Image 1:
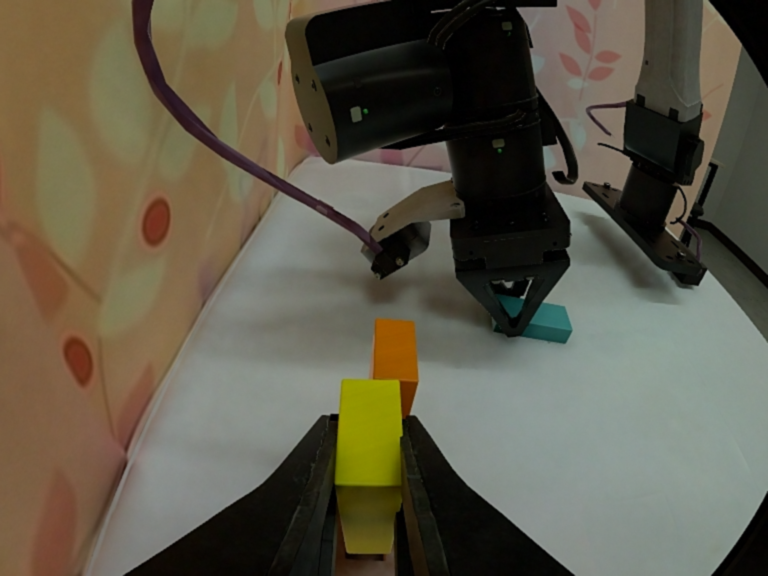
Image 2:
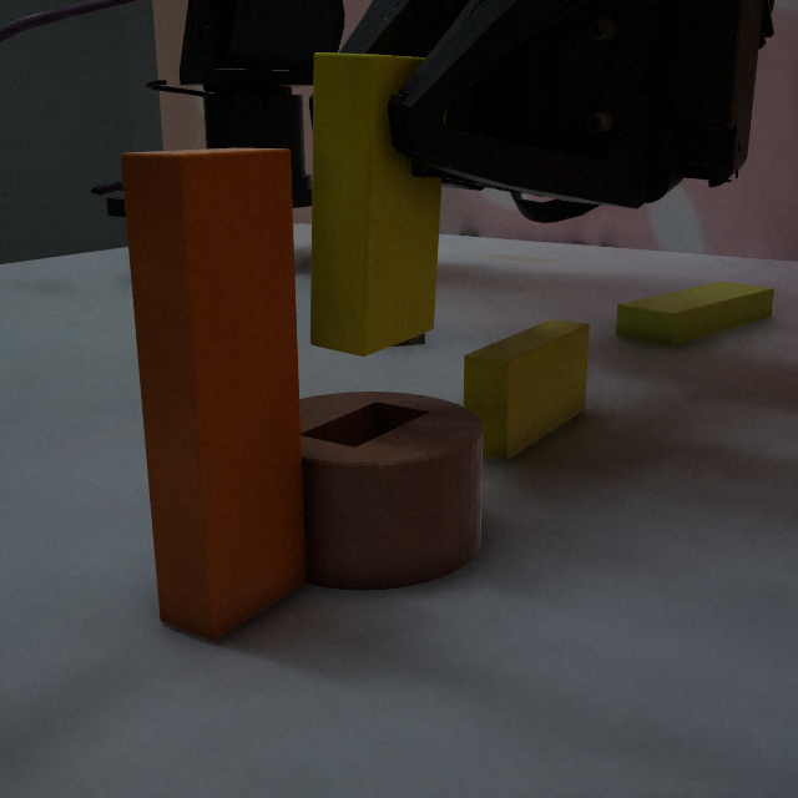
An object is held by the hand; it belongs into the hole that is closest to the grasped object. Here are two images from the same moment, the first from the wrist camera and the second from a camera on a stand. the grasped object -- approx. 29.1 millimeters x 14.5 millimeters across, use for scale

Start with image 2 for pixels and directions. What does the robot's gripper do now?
Tilt the object's top 3° left and 3° to the far side, pivoting on its bottom. Shift the object 2 mm left and 2 mm to the near side. Then slide it straight in.
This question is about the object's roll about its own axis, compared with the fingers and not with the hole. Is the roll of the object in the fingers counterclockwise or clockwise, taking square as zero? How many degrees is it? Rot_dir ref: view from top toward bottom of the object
1° counterclockwise
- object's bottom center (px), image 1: (368, 515)
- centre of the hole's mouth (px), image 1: (367, 524)
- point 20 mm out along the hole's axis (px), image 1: (370, 508)
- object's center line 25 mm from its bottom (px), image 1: (369, 488)
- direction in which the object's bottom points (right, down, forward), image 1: [-0.04, 0.81, 0.59]
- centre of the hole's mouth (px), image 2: (366, 422)
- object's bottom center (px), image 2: (374, 337)
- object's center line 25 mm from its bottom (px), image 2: (378, 225)
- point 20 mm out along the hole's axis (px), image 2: (365, 336)
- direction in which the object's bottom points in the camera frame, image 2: [-0.04, 0.94, 0.32]
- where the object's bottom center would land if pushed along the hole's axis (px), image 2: (375, 420)
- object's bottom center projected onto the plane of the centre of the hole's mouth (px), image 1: (365, 530)
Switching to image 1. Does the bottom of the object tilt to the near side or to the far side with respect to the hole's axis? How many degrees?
0°
